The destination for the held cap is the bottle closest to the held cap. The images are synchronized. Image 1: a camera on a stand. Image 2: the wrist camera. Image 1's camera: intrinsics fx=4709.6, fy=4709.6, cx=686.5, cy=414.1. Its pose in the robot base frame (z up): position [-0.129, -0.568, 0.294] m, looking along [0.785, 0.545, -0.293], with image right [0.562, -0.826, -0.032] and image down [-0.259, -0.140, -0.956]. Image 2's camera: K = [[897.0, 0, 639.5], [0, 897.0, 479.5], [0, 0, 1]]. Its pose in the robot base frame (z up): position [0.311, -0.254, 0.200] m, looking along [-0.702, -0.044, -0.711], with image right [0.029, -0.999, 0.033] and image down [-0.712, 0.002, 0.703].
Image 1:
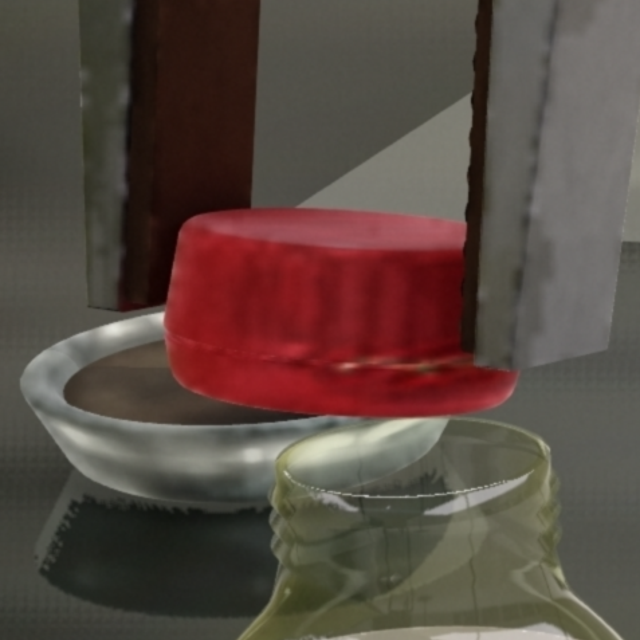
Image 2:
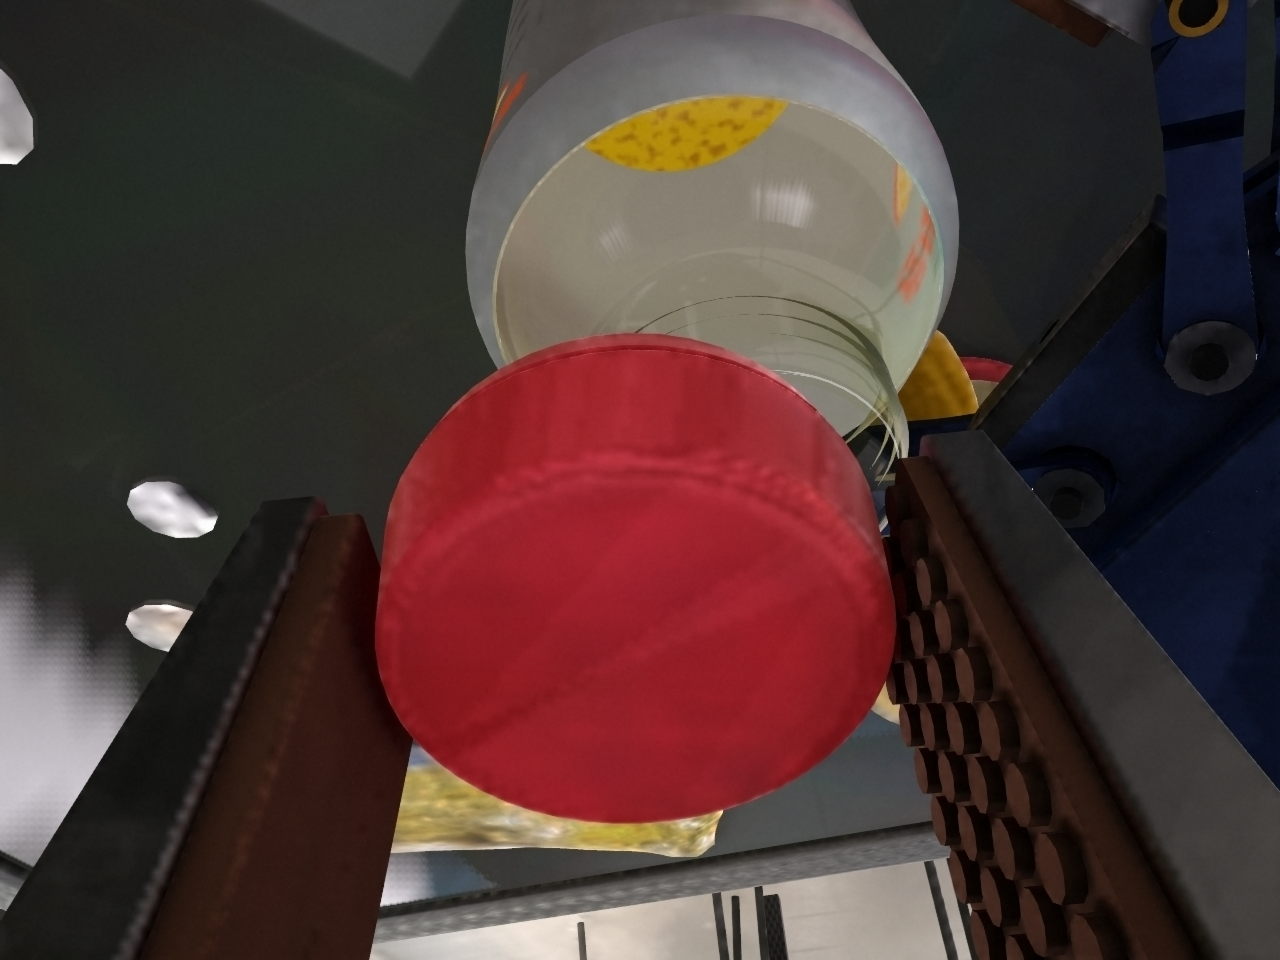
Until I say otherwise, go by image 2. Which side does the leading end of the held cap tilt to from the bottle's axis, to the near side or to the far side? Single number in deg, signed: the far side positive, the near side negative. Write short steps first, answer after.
If it were straight, the held cap would be seen about 47° from end-on
It's seen about 38° from end-on
Its tail end leans 47 - 38 = 9° to the near side, so its leading end points to the far side
Answer: 9
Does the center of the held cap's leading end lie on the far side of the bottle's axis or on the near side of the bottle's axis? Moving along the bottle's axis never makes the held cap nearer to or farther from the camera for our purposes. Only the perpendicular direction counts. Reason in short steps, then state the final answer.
Image 2: leading end at (630,521), bottle at (746,495)
Image 1: leading end at (342,390), bottle at (412,456)
Let g be the gap along the axis, d the offset away from image 2's camera, and s the offset to the right in image 2
s ≈ -10.6 mm
In image 2 it looks 0.7 mm out along the axis: 0.72 g + 0.69 d + 0.06 s = 0.7
In image 1 it looks 7.5 mm out along the axis: 0.95 g - 0.26 d - 0.15 s = 7.5
Solving: g = 5.3 mm, d = -3.5 mm
Answer: near side
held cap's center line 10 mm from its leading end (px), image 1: (347,300)
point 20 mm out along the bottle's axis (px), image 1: (403,277)
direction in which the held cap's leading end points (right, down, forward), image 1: [-0.07, 0.99, 0.16]
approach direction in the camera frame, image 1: [0.03, 0.96, 0.29]
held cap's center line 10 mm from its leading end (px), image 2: (634,600)
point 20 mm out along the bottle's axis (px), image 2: (776,680)
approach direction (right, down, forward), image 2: [-0.03, -0.70, 0.71]
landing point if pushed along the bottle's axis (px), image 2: (629,479)
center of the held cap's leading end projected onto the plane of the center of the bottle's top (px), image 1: (344,436)
